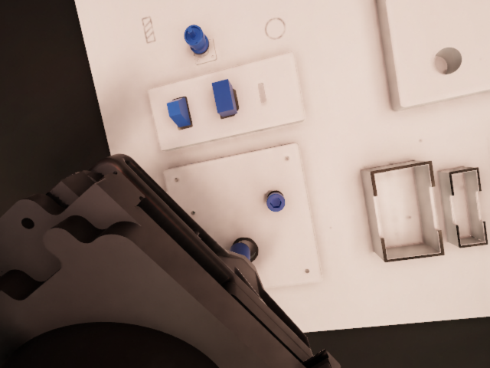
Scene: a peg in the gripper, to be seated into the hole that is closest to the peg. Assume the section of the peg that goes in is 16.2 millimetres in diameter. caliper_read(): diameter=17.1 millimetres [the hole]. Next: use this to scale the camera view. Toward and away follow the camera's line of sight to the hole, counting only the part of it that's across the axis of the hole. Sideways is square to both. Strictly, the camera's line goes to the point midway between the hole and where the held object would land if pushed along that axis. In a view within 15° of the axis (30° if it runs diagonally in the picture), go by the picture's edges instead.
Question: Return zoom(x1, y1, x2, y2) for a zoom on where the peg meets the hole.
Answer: zoom(190, 190, 290, 290)
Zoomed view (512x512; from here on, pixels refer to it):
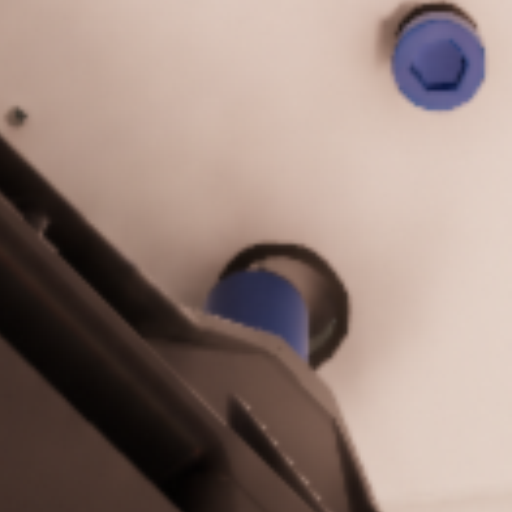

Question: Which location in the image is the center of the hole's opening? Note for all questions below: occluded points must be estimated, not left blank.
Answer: [281, 310]

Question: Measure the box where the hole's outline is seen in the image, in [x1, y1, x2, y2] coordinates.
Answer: [228, 257, 335, 362]

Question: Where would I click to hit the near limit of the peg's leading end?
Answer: [273, 270]

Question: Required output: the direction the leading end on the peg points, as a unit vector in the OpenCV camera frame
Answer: [0.03, -0.21, 0.98]

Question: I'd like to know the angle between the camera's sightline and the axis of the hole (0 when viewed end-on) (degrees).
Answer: 22 degrees

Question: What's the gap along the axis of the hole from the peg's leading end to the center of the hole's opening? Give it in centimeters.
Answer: 0.69 cm

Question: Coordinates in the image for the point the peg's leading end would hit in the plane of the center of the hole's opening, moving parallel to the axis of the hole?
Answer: [261, 299]

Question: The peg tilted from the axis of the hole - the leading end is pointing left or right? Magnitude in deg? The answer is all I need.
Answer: Left, 8 degrees

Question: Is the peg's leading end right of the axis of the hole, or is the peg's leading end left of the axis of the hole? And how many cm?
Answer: Left, 0.35 cm
